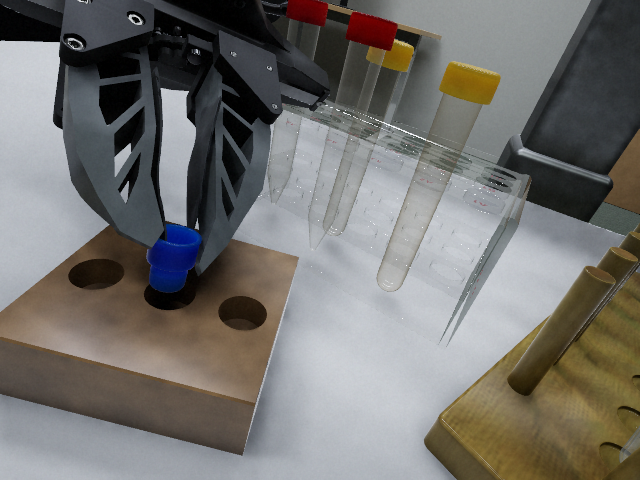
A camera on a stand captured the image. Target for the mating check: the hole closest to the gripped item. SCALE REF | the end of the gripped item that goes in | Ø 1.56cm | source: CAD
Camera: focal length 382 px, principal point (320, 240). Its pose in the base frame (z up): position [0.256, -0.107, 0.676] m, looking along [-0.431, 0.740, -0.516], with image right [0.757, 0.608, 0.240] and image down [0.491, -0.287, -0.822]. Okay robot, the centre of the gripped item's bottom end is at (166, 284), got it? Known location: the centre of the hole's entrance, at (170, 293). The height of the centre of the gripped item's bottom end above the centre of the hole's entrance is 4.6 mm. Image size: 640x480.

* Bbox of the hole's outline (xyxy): [144, 277, 195, 310]
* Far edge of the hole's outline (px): (171, 277)
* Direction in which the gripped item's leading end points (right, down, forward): [-0.30, 0.89, 0.34]
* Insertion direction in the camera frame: [-0.24, 0.82, 0.52]
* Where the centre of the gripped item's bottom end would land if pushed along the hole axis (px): (166, 294)
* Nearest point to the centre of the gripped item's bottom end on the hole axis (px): (170, 283)
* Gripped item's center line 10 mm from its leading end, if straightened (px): (167, 262)
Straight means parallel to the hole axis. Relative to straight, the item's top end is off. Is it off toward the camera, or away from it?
away
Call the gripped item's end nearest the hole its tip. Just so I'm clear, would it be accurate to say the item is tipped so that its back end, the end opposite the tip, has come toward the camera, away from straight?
No
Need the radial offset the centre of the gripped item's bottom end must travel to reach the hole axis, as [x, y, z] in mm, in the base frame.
[0.0, 1.7, 0.0]
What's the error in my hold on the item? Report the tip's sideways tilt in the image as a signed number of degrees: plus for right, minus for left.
-7.0°
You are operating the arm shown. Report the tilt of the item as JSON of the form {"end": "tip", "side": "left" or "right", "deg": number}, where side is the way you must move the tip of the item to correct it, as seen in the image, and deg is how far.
{"end": "tip", "side": "right", "deg": 7.0}
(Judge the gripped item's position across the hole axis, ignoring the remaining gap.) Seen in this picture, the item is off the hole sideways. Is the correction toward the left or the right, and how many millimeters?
Toward the right, 1.5 mm
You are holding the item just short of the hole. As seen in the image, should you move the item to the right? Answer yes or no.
Yes
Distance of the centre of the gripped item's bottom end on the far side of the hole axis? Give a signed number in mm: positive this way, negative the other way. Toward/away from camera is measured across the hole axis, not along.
-1.0
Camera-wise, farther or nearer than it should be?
Nearer
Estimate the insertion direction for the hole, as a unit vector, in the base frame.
[0.00, 0.00, -1.00]
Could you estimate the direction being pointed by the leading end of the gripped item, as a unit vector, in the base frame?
[0.06, -0.19, -0.98]
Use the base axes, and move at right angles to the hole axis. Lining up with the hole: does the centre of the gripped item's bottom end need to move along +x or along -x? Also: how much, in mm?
0.0 mm
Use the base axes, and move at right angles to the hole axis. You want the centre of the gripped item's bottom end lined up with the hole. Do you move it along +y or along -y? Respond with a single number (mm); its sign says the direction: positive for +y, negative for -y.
1.7
